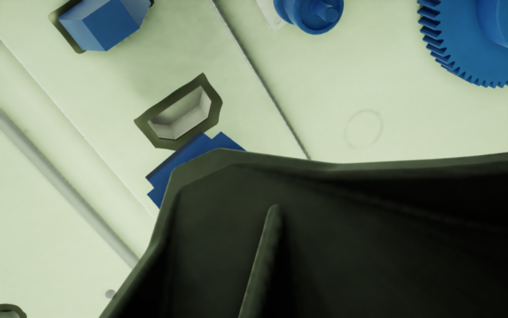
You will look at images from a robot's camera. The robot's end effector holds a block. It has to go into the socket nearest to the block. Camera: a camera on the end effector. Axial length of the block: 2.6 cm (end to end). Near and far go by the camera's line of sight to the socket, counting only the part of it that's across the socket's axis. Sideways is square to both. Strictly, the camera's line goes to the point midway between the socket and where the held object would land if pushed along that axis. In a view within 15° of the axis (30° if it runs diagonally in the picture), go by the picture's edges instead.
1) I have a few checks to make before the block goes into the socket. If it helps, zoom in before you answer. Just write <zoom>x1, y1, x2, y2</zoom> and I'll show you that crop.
<zoom>40, 70, 250, 280</zoom>
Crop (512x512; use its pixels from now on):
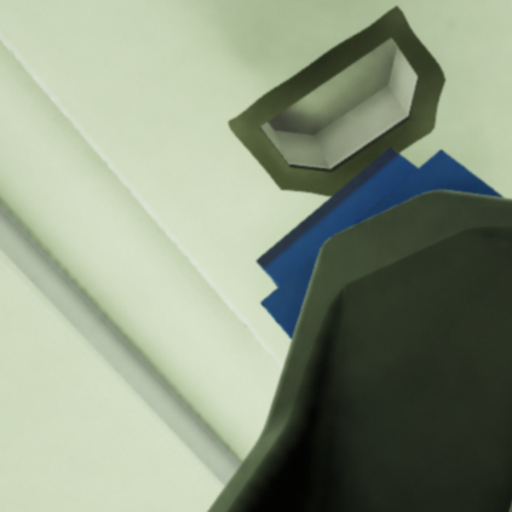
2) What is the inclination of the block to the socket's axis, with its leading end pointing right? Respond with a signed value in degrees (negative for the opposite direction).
-10.6
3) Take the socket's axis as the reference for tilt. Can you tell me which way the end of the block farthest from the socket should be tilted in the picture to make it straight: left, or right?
Left
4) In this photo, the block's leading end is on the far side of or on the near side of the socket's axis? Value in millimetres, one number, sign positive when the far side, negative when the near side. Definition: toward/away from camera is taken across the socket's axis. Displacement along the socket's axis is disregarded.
-3.4
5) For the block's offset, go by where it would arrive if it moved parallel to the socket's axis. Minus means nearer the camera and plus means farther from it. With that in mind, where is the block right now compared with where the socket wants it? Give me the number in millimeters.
-3.4 mm
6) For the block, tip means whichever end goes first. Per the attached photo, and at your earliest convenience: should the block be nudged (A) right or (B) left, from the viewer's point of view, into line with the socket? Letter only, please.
A
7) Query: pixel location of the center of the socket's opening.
[348, 114]
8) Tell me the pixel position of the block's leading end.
[346, 231]
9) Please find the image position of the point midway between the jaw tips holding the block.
[427, 271]
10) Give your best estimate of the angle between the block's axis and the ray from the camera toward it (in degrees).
30.3
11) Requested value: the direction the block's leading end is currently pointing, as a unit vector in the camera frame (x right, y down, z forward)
[-0.46, -0.34, 0.82]
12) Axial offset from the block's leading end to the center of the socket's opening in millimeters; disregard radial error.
31.8 mm
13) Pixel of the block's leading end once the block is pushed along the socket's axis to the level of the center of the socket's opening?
[291, 112]
